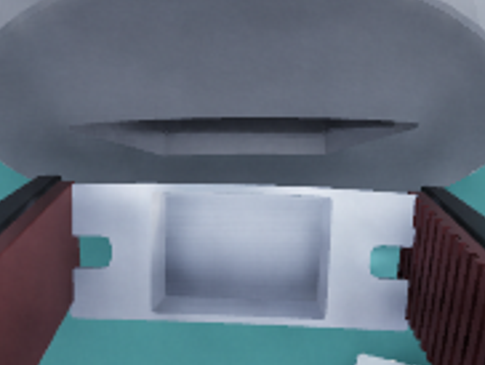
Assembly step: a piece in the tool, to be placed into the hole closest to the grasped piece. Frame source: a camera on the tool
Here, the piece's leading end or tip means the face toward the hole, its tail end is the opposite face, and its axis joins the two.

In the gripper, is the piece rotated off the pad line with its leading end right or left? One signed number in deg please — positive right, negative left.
0
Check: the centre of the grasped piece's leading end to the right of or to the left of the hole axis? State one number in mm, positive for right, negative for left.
0.1
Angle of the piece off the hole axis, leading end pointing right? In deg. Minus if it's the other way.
1
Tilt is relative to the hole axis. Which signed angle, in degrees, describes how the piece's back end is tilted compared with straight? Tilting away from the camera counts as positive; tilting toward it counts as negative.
+25°
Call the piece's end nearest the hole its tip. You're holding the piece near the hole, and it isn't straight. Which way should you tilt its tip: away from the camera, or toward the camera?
away
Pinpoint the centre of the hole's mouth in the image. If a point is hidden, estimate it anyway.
(242, 136)
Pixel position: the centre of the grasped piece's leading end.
(243, 182)
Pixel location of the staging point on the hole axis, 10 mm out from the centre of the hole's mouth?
(242, 186)
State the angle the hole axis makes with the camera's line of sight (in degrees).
64°
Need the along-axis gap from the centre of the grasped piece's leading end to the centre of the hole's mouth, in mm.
8.5 mm
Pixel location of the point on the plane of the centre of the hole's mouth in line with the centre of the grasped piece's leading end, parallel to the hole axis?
(243, 140)
